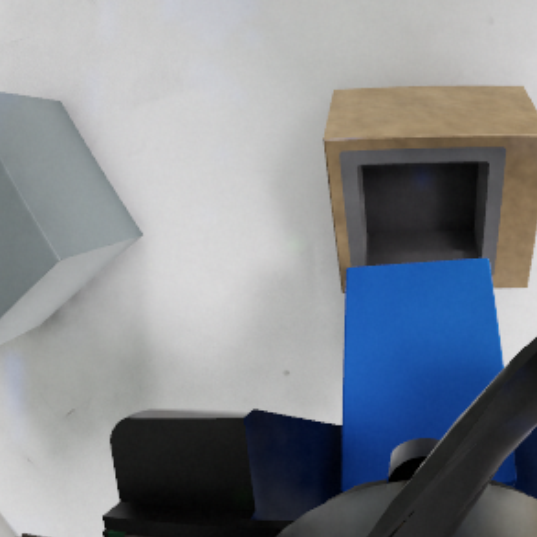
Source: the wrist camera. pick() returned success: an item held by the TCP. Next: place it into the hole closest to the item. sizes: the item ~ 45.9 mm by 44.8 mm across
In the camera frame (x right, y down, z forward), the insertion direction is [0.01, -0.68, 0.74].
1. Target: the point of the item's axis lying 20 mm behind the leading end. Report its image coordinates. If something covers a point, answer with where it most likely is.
(423,353)
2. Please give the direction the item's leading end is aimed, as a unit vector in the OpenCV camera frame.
[-0.01, -0.83, 0.55]
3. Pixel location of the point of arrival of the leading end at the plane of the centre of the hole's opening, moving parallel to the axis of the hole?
(417,248)
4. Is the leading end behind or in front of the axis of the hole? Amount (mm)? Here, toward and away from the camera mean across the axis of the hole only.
Behind, 13.8 mm
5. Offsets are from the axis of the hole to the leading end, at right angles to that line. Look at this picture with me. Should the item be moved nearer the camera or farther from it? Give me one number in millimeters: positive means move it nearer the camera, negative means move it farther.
+13.8 mm
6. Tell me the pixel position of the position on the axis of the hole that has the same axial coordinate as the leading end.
(428,270)
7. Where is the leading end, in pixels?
(421,301)
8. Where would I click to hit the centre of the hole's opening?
(423,218)
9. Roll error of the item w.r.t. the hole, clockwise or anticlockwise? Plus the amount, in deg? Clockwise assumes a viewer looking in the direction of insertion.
Anticlockwise, 4°
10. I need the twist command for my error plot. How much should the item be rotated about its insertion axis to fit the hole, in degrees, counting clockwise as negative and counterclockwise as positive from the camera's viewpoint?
-4°
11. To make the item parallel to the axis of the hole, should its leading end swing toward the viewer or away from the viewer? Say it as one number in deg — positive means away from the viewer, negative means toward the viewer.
14
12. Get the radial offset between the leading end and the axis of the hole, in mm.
14.2 mm
